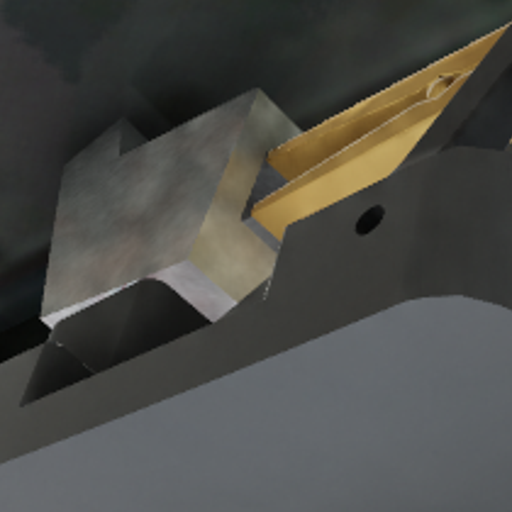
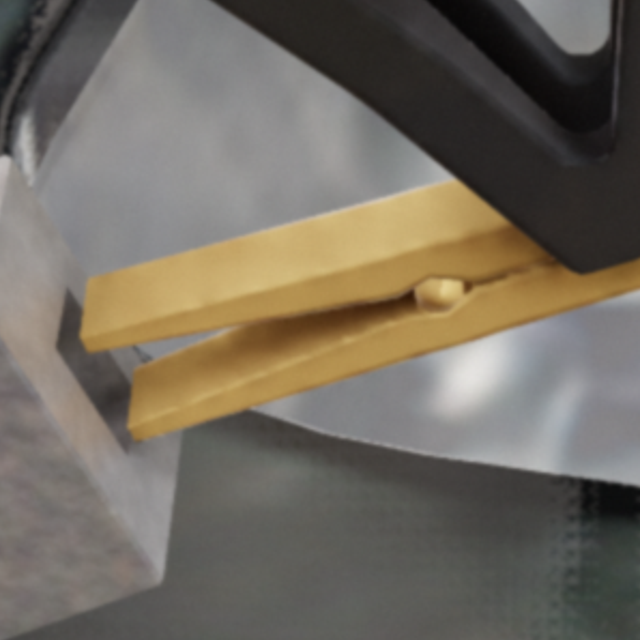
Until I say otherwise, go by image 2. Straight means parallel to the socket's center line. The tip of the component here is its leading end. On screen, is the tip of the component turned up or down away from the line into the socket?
up
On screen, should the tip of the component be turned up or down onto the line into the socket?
down
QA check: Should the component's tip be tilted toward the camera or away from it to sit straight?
The tip should be tilted 4° away from the camera.
